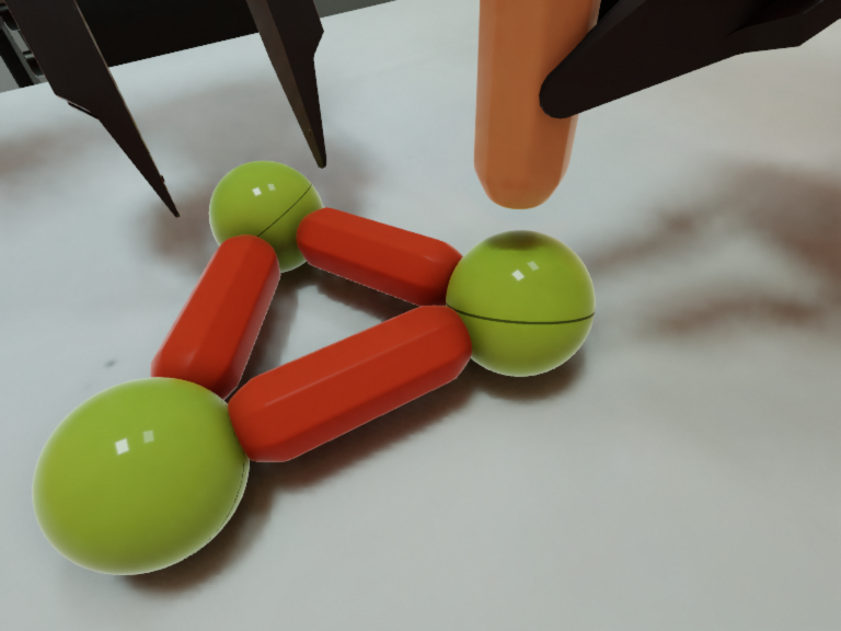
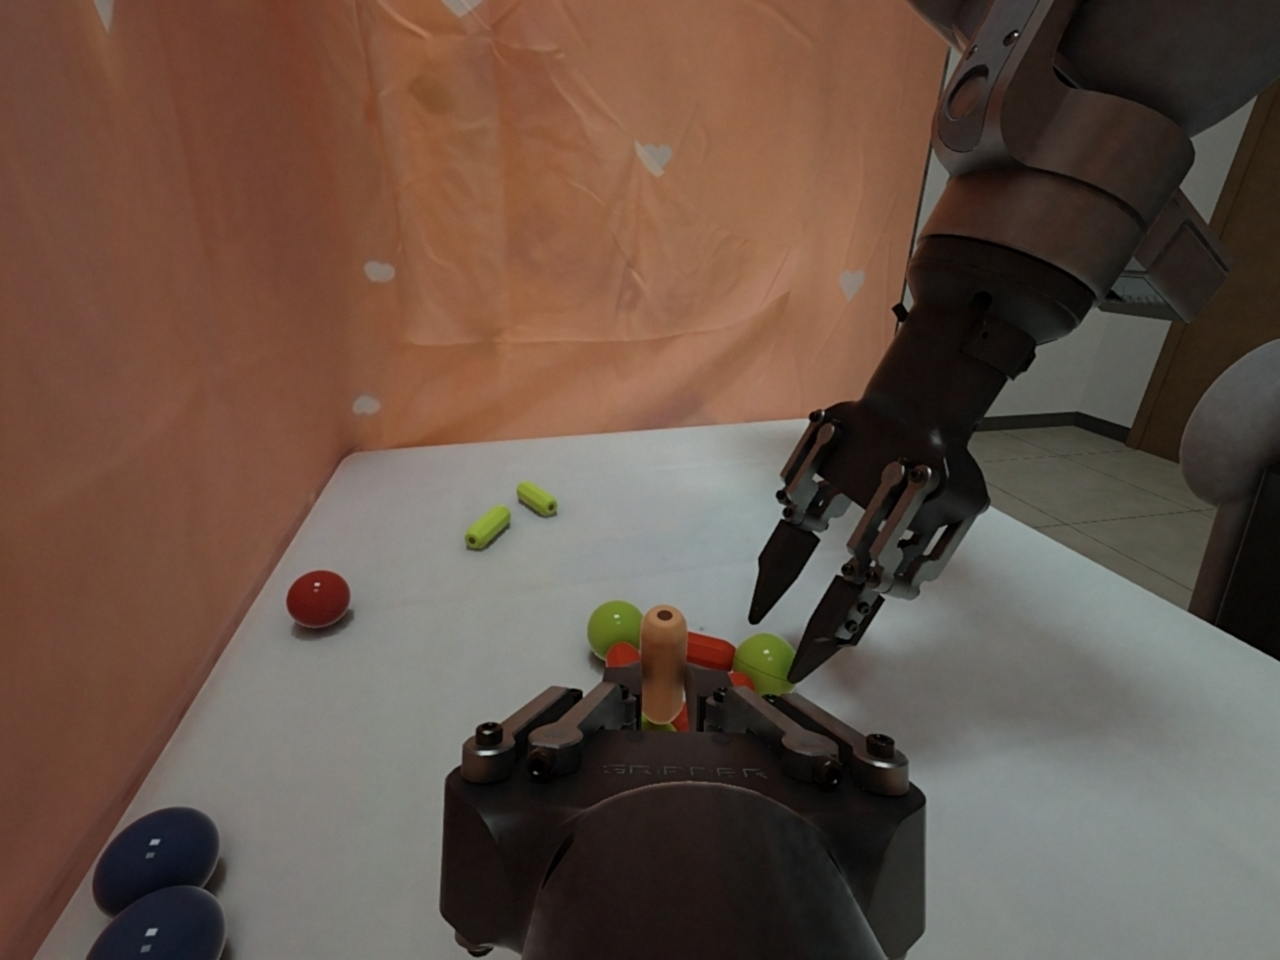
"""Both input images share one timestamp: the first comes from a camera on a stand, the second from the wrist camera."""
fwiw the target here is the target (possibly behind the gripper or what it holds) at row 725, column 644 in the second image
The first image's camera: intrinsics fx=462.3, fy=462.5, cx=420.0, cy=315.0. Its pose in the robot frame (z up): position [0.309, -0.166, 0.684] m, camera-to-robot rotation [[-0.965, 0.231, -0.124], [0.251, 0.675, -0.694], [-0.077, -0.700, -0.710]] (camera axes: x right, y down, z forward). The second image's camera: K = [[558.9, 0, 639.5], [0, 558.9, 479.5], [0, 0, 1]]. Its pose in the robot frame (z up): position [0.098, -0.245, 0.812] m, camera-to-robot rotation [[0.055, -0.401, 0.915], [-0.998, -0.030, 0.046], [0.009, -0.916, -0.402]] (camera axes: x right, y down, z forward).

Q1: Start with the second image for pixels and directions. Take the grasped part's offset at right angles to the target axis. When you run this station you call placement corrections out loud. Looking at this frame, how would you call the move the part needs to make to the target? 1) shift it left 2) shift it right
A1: 1
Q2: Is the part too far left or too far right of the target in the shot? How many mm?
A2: Right, 6.4 mm
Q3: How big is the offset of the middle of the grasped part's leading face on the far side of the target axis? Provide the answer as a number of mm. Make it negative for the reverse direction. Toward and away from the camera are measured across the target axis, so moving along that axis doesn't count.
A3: -0.6
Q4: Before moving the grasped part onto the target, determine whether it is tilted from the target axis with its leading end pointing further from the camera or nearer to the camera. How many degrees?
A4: 2 degrees further
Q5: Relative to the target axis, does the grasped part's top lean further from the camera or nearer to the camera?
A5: Nearer
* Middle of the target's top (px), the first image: (524, 245)
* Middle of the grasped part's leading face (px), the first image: (517, 194)
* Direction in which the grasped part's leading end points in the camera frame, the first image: [0.04, 0.72, 0.70]
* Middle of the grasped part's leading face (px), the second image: (660, 712)
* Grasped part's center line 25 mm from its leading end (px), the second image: (662, 666)
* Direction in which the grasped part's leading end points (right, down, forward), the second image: [-0.02, 0.90, 0.44]
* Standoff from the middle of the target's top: 8.4 mm
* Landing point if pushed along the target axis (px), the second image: (659, 727)
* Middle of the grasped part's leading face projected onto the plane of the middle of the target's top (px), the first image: (514, 228)
